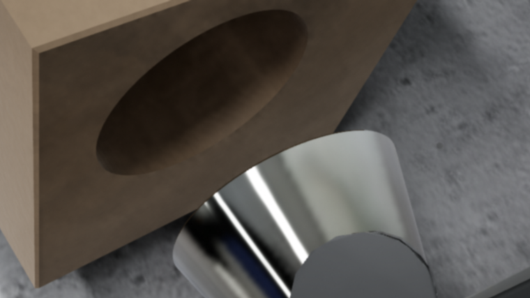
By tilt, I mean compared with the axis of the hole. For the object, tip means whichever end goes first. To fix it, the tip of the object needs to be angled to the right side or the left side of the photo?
It needs to be angled to the left side.

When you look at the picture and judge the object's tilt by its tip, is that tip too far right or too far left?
The tip is too far right.

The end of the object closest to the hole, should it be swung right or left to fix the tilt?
It should be swung left.

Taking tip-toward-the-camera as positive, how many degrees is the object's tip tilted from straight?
-9 degrees
